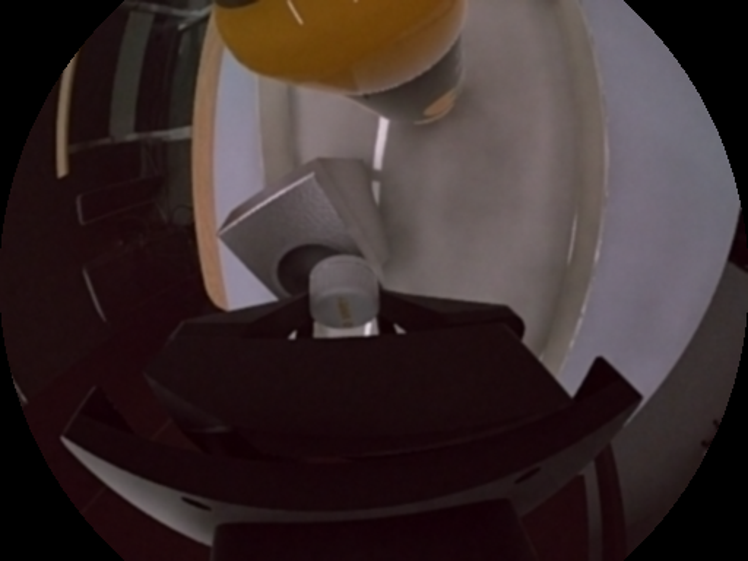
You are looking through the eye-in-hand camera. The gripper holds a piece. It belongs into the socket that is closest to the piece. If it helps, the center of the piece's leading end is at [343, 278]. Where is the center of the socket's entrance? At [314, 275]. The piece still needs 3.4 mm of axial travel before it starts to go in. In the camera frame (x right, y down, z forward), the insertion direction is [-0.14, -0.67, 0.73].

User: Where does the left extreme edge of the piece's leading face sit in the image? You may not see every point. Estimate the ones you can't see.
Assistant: [310, 278]
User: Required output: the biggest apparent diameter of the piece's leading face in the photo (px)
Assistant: 66
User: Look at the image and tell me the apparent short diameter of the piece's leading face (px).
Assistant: 44
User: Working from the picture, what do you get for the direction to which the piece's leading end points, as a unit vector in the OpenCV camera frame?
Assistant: [-0.11, -0.75, 0.65]
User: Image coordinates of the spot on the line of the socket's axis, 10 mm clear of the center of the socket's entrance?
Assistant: [313, 290]
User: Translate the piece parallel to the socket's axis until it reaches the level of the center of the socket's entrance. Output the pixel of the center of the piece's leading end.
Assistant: [342, 274]
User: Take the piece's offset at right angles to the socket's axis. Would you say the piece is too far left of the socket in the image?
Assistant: No
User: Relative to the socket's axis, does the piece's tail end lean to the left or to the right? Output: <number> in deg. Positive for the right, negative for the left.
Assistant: -1
